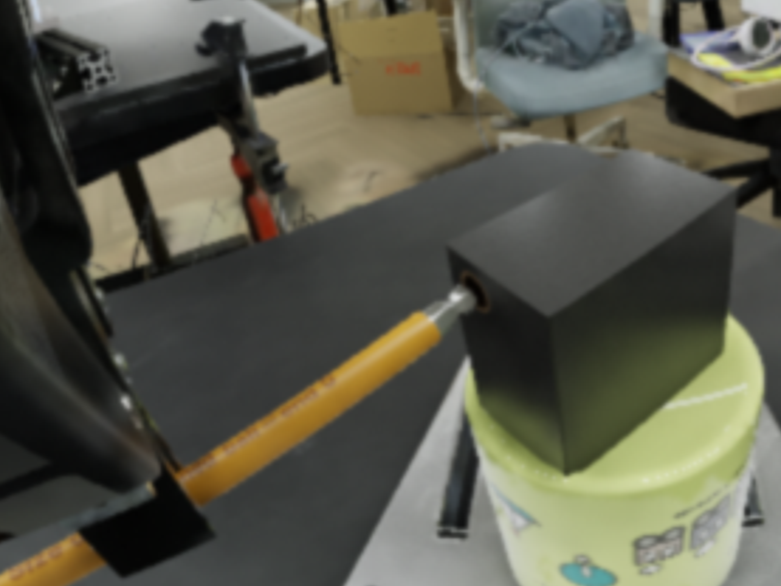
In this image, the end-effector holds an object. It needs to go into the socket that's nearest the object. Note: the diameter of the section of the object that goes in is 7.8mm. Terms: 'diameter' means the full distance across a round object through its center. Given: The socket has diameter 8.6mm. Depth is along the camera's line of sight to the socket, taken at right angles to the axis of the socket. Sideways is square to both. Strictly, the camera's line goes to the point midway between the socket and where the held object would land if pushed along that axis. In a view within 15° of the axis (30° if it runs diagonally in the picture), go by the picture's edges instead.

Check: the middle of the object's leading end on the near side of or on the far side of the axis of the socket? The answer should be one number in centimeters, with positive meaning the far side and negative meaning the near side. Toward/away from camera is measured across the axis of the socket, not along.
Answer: -0.16
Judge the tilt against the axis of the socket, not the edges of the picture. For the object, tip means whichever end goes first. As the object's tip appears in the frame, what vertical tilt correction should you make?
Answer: Tip tilted down
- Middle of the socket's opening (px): [475, 292]
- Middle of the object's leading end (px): [470, 295]
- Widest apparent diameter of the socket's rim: 39 px
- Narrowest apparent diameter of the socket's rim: 15 px
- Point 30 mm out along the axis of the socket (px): [355, 353]
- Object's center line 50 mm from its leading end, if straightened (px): [258, 399]
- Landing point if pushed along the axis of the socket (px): [477, 290]
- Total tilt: 9°
